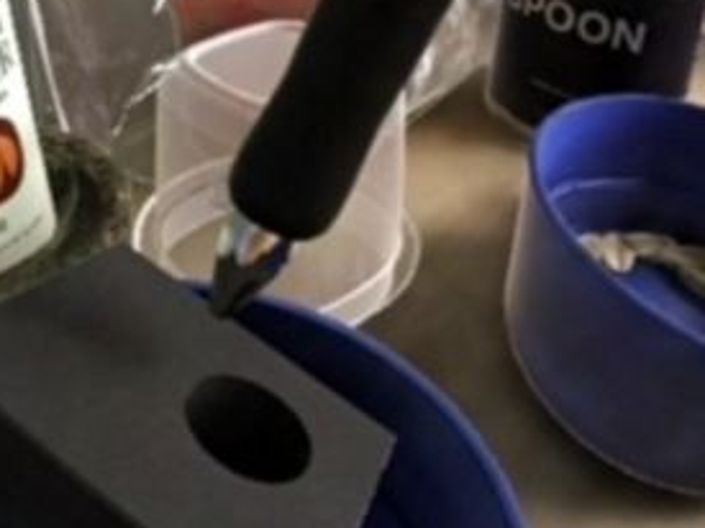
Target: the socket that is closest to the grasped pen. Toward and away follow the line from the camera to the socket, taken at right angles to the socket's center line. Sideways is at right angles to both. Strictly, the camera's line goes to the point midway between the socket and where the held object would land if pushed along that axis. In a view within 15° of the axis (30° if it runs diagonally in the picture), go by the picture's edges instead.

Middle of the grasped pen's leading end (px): (218, 312)
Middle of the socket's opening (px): (249, 426)
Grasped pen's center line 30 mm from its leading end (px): (345, 75)
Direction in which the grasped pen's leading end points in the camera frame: [-0.38, 0.80, 0.46]
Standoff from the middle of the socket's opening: 10.5 mm
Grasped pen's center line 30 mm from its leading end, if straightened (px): (353, 78)
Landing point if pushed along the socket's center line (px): (181, 376)
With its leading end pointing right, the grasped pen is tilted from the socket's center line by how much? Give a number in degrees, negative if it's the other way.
1
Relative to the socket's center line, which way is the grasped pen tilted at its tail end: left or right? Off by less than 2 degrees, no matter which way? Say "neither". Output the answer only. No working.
neither
